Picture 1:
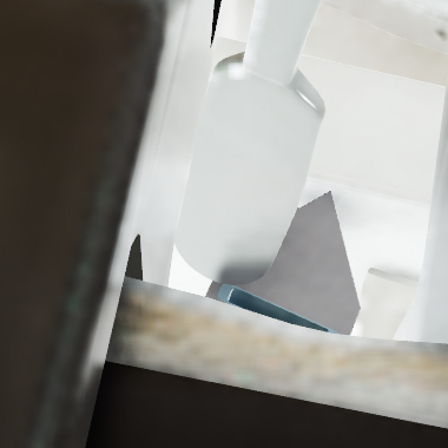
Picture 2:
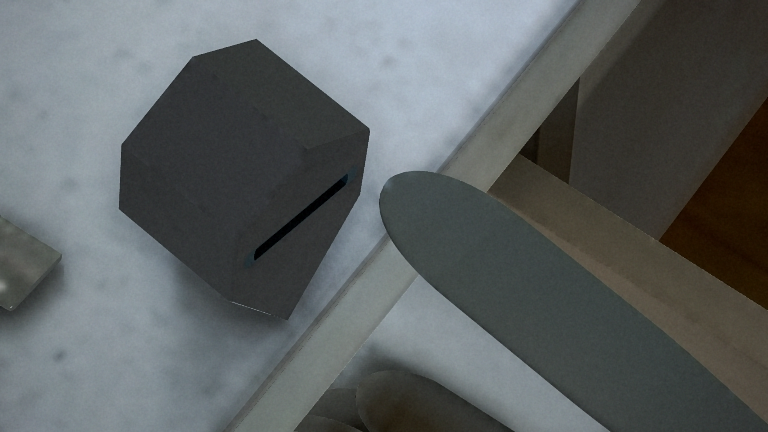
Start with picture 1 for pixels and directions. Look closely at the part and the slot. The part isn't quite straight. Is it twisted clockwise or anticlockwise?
anticlockwise

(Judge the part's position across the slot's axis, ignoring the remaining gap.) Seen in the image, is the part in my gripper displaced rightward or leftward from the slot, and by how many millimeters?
Leftward, 18.0 mm

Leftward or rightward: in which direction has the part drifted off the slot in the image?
Leftward
